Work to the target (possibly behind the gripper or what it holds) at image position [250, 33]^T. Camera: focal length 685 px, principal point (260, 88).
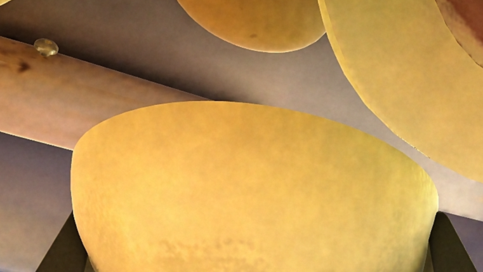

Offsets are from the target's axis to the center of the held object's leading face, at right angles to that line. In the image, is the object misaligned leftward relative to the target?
No

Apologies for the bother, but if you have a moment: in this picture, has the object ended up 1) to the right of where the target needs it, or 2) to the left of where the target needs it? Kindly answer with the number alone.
1

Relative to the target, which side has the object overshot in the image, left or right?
Right

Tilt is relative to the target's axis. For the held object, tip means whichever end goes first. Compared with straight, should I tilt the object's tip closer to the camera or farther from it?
Closer to the camera.

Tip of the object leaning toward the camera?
No
